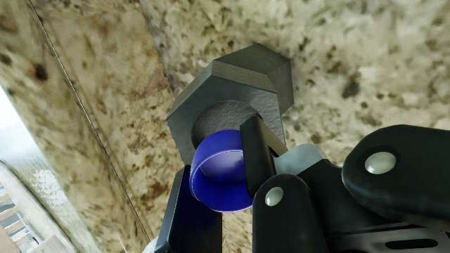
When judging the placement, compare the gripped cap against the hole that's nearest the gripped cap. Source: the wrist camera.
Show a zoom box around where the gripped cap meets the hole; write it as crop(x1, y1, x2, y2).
crop(180, 70, 330, 220)
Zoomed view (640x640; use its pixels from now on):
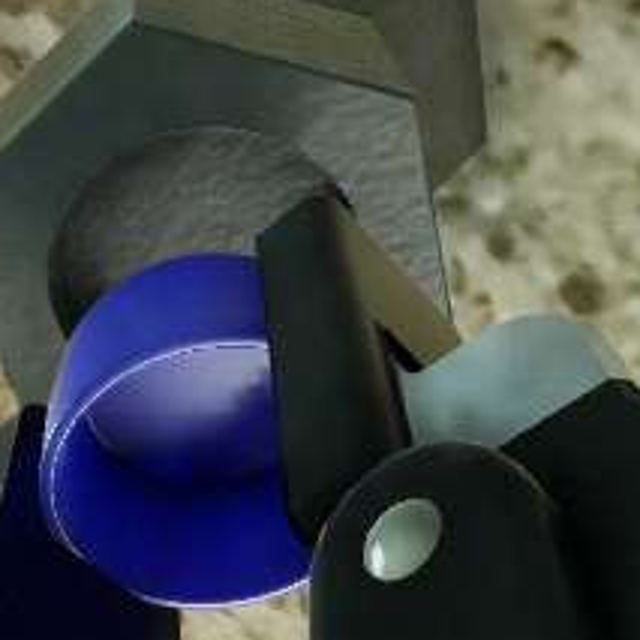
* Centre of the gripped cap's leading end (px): (208, 372)
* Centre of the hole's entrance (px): (206, 278)
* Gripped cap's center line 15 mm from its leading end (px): (223, 486)
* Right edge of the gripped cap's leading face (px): (356, 360)
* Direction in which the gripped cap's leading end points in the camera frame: [-0.07, -0.51, 0.85]
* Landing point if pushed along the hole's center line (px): (204, 279)
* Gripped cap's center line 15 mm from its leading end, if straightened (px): (213, 478)

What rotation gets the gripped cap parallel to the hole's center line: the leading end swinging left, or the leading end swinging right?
Right

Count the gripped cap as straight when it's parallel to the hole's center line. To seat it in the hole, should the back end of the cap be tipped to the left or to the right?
left
